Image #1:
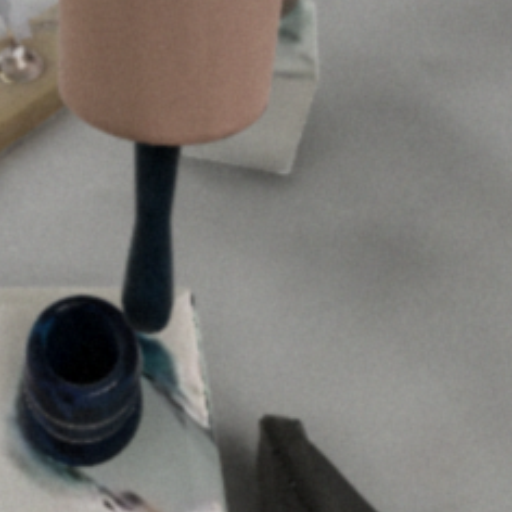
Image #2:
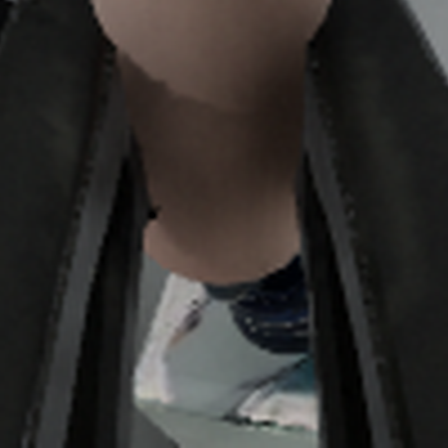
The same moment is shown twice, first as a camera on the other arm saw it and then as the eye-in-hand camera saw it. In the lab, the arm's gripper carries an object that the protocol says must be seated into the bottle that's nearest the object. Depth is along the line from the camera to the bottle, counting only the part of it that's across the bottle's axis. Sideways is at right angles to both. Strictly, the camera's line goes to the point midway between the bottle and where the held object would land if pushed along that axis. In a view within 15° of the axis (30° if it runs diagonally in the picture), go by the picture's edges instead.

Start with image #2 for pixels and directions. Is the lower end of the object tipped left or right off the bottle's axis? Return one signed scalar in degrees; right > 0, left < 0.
-9
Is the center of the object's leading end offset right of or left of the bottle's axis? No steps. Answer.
Left
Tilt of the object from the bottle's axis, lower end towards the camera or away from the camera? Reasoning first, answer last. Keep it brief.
Lower end at [227, 285]
50 mm back along its center line: [216, 70]
If it were straight, that would be at [62, 39]
The difference has a component of 91.2 px towards the camera
At about 12.24 px/mm, that's 91.2 / 12.24 = 7.5 mm
Its rear end leans asin(7.5 / 50) = 9° that way, so its lower end points away from the camera
Answer: Away
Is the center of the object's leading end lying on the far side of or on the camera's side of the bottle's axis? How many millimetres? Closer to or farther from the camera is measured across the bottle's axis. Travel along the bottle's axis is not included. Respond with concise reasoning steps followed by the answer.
Image #2: lower end at [227, 285], bottle at [271, 256]
Image #1: lower end at [145, 322], bottle at [82, 342]
Let g be the gap along the axis, d the offset away from image #2's camera, and s the offset to the right in image #2
s ≈ -5.0 mm
In image #2 it looks -0.5 mm out along the axis: 0.41 g + 0.91 d + 0.03 s = -0.5
In image #1 it looks 1.8 mm out along the axis: 0.45 g - 0.63 d + 0.64 s = 1.8
Solving: g = 6.5 mm, d = -3.3 mm
Answer: Camera's side, 3.3 mm
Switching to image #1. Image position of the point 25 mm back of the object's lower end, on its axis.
[161, 86]
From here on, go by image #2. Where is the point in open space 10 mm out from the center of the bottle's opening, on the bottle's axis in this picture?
[249, 220]
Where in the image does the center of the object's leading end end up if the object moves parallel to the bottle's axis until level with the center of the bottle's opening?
[242, 306]
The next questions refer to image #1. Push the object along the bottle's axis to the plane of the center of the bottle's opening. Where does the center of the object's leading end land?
[141, 355]
